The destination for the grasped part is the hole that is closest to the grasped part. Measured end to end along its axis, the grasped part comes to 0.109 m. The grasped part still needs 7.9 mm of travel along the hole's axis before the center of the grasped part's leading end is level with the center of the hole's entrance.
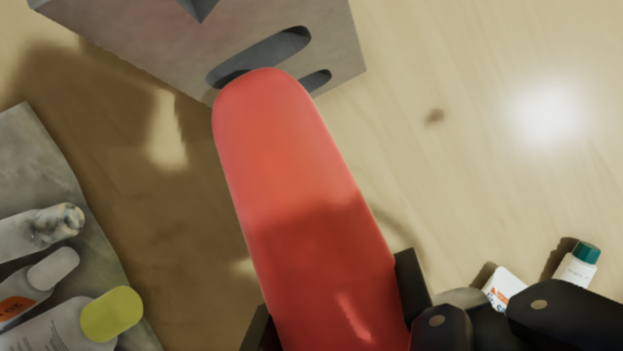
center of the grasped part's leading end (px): [246, 78]
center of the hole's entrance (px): [258, 59]
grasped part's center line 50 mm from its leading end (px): [303, 216]
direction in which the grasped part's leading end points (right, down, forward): [-0.39, -0.90, 0.19]
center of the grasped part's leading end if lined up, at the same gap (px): [267, 78]
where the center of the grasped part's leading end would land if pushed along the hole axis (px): [237, 58]
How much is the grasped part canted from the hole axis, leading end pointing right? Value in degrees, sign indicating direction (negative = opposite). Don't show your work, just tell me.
1
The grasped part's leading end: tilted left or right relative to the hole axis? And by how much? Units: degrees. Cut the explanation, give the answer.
right, 1°
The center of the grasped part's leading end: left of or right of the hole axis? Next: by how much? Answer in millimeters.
left, 6.6 mm
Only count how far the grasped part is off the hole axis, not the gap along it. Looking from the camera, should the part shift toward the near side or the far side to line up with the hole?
Far side
